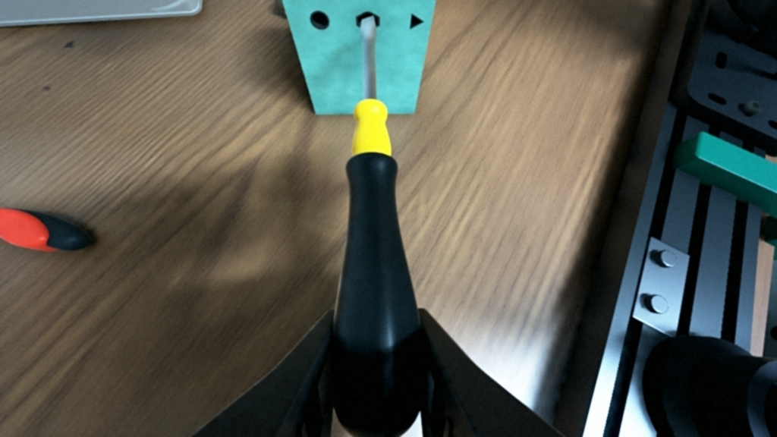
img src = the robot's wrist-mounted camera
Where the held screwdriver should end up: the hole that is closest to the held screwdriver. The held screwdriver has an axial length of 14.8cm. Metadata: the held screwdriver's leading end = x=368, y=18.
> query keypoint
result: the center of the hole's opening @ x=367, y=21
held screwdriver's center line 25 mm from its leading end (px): x=369, y=65
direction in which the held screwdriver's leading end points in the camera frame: [-0.04, -0.95, 0.30]
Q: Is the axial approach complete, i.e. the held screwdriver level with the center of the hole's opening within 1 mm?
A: no
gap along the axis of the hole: 8.4 mm
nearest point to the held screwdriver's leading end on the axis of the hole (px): x=368, y=34
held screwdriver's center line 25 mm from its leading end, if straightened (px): x=369, y=63
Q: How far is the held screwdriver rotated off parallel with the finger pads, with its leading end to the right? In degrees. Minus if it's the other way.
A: -1.9
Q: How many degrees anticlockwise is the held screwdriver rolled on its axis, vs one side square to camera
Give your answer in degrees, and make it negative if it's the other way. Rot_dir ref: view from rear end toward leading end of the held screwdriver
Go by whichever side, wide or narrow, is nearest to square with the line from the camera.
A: 19.4
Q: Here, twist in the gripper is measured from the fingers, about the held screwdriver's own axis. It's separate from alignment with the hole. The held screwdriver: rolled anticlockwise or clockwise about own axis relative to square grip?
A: anticlockwise
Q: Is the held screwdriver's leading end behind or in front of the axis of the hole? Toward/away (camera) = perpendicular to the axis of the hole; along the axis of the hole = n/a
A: in front
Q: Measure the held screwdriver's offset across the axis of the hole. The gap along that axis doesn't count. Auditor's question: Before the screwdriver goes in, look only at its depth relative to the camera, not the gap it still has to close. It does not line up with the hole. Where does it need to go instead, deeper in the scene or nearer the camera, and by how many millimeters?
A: Deeper in the scene, 7.1 mm
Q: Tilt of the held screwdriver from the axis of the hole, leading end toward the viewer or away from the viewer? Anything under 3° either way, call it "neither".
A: neither
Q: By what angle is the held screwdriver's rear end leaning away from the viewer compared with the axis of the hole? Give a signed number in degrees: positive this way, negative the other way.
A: 1.9
